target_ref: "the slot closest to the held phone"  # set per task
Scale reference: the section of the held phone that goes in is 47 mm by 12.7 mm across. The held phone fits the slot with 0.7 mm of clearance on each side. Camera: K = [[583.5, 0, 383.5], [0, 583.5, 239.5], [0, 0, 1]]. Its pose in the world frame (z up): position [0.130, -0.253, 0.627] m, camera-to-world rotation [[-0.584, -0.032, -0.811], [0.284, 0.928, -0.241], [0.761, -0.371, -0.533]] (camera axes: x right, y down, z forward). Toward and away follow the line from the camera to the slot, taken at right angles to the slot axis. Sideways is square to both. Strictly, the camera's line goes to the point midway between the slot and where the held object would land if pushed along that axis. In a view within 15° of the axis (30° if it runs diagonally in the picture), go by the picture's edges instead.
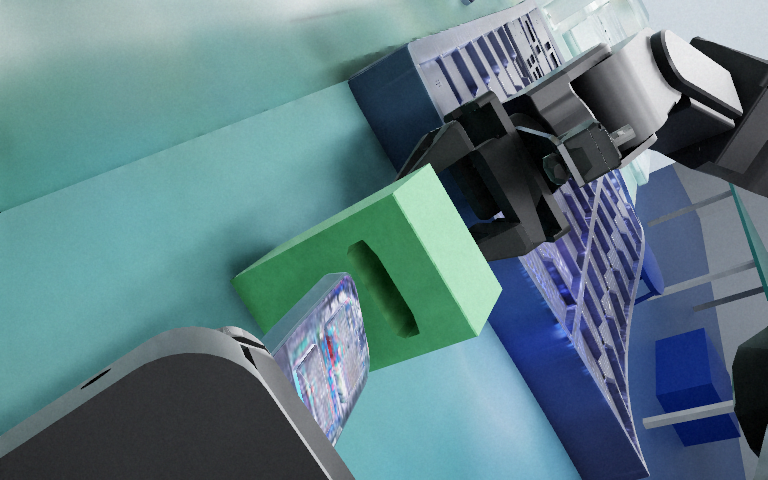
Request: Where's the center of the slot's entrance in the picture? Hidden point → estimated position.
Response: (383, 290)
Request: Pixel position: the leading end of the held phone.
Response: (352, 319)
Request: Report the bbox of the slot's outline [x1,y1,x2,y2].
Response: [347, 242, 417, 337]
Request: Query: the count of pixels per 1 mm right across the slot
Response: 2.3
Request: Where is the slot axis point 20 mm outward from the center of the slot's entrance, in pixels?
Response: (363, 313)
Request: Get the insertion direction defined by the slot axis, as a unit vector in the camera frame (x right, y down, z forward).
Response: [0.40, -0.38, 0.83]
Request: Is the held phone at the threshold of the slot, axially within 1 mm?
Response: no
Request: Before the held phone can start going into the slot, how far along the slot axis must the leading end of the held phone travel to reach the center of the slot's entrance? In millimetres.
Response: 24.5 mm
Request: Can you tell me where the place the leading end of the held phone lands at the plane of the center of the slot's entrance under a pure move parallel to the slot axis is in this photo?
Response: (377, 291)
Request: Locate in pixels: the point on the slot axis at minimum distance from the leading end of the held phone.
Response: (358, 318)
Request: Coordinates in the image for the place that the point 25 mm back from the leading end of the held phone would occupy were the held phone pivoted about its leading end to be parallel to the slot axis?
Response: (322, 353)
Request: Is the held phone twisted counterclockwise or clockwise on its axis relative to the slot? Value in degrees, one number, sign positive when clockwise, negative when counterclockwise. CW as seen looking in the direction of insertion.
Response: +21
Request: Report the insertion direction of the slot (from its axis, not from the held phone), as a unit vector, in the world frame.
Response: [-0.90, -0.44, 0.00]
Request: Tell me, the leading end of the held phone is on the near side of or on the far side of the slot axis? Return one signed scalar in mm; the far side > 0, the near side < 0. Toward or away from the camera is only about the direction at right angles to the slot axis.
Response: +2.2
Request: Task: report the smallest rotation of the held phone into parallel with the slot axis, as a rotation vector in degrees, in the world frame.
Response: [-5, 10, 0]
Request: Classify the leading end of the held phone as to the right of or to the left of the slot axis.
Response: left
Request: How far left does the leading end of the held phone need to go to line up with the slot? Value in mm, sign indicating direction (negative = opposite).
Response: -1.6
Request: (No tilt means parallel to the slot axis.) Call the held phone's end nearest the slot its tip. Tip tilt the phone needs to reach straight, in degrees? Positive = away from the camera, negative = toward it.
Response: -11°
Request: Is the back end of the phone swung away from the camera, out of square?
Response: No
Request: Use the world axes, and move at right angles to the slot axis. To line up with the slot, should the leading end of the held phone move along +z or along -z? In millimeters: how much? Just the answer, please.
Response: +z, 2.6 mm
